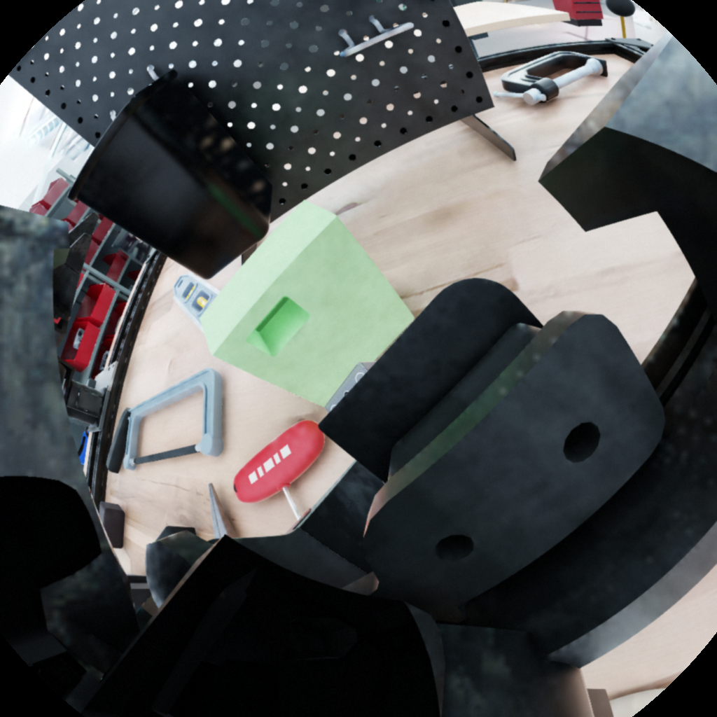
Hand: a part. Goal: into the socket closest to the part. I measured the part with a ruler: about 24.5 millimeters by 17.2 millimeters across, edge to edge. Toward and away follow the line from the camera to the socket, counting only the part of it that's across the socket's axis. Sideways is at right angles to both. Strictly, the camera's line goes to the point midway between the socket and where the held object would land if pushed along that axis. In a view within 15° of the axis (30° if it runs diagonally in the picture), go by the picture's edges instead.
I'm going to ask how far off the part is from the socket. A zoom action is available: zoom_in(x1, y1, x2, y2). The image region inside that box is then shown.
zoom_in(170, 210, 400, 440)
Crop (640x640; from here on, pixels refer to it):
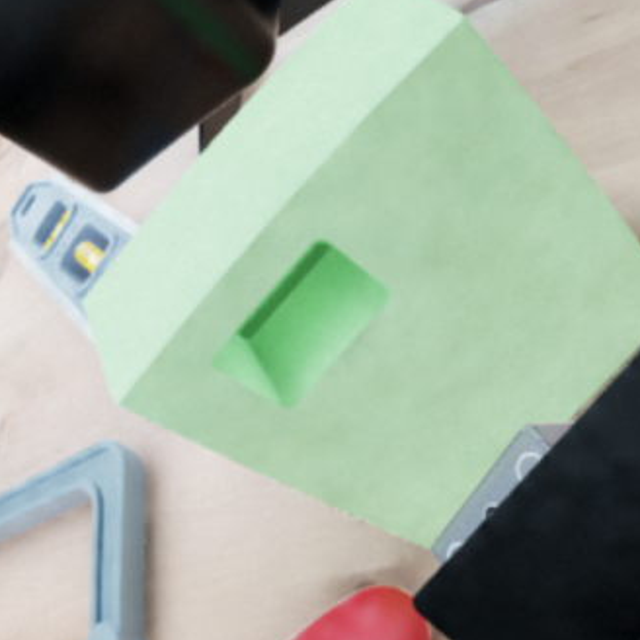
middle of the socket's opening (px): (302,328)
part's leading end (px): (509,482)
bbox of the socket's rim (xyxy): [207, 235, 394, 410]
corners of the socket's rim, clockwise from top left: (319,235), (394,294), (289,410), (207,364)
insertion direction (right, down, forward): [-0.54, -0.59, 0.61]
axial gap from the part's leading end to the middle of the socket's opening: 36.8 mm
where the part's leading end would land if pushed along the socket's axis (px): (393,340)
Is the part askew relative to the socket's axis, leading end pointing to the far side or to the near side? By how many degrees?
13° to the near side
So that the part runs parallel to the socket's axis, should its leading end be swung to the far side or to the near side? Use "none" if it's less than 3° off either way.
far side
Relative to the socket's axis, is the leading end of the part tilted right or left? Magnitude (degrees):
1° left
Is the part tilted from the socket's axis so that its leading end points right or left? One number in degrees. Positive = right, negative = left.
-1
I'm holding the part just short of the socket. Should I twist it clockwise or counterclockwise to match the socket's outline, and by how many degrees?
Clockwise, 20 degrees.
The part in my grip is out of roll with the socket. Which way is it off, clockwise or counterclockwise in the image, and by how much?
Counterclockwise, by 20°.
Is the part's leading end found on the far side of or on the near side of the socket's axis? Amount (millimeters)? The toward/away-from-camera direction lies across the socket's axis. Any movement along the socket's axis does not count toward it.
13.9 mm to the far side
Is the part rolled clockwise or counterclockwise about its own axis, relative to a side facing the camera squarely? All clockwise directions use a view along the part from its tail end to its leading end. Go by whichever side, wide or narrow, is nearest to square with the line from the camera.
counterclockwise
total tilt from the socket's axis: 13°
